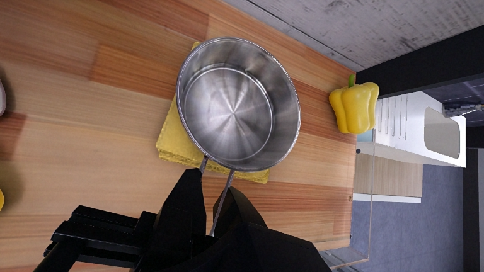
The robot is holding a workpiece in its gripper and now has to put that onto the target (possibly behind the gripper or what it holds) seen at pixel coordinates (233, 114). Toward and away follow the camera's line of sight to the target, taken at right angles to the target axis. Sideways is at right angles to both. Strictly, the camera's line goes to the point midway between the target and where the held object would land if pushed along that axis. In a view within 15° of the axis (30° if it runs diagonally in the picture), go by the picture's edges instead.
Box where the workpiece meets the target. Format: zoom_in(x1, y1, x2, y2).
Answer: zoom_in(40, 0, 290, 250)
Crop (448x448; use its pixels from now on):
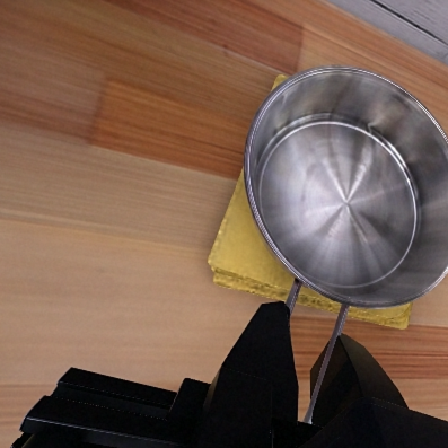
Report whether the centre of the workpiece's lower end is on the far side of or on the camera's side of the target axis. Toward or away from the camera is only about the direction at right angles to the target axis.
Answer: camera's side
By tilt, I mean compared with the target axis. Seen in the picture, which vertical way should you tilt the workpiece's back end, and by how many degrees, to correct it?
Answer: Down, 5°
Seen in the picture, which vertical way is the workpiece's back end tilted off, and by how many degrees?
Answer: Up, 5°
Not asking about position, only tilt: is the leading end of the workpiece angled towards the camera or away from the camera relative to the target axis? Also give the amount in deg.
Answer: towards, 6 deg
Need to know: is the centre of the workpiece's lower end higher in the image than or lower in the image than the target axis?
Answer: higher
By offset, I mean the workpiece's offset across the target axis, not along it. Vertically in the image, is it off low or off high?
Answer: High
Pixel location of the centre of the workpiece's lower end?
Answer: [346, 202]
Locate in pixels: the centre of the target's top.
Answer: [347, 205]
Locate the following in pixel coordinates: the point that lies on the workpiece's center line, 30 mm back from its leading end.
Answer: [376, 181]
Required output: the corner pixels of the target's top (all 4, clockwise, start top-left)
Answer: [278, 68], [447, 161], [406, 324], [202, 270]
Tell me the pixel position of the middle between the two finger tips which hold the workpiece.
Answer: [297, 346]
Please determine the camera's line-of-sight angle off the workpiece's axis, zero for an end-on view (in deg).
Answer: 30 deg
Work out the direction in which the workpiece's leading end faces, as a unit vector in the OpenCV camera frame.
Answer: [-0.46, 0.16, 0.88]
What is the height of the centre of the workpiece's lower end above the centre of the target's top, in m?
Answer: 0.0088 m
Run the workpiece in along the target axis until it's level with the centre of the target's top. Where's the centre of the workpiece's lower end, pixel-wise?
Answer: [340, 205]
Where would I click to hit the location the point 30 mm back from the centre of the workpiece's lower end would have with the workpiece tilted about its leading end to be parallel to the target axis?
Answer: [373, 190]
